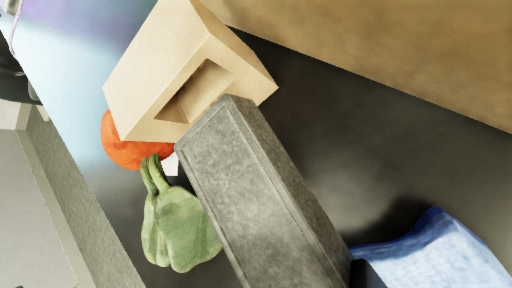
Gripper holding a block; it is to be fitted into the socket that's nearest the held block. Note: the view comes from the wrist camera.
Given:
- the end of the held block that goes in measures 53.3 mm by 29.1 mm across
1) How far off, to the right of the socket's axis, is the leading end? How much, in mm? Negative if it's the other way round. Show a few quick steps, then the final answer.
Leading end at (212, 121), socket at (196, 97)
Gap along the axis ≈ 22.8 mm
Pushed straight in, it lands at (198, 94)
Its miss has a component of 2.6 px right
Scale that way ≈ 1.51 px/mm
Offset = 2.6 / 1.51 = 1.7 mm
Answer: 1.7
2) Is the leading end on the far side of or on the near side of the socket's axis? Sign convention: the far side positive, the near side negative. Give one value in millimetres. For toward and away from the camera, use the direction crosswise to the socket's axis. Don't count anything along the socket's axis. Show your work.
Leading end at (212, 121), socket at (196, 97)
Gap along the axis ≈ 22.8 mm
Pushed straight in, it lands at (198, 94)
Its miss has a component of 1.5 px to the near side
Scale that way ≈ 0.94 px/mm
Offset = 1.5 / 0.94 = 1.6 mm
Answer: -1.6
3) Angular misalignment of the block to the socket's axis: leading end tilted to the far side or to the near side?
near side
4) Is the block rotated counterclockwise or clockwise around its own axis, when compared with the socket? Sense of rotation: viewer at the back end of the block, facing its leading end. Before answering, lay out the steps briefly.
Across its leading end, its midline runs from (189, 144) to (240, 94)
Matched to the socket, that would run from (187, 144) to (241, 95)
So it's rolled about 3° counterclockwise
Answer: counterclockwise
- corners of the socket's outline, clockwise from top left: (206, 57), (237, 76), (189, 124), (152, 118)
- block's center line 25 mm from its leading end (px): (231, 155)
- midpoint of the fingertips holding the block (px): (318, 277)
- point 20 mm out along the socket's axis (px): (208, 120)
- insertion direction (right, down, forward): [-0.49, -0.83, 0.29]
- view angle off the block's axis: 66°
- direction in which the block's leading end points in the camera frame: [-0.51, -0.83, 0.21]
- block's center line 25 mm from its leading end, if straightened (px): (230, 154)
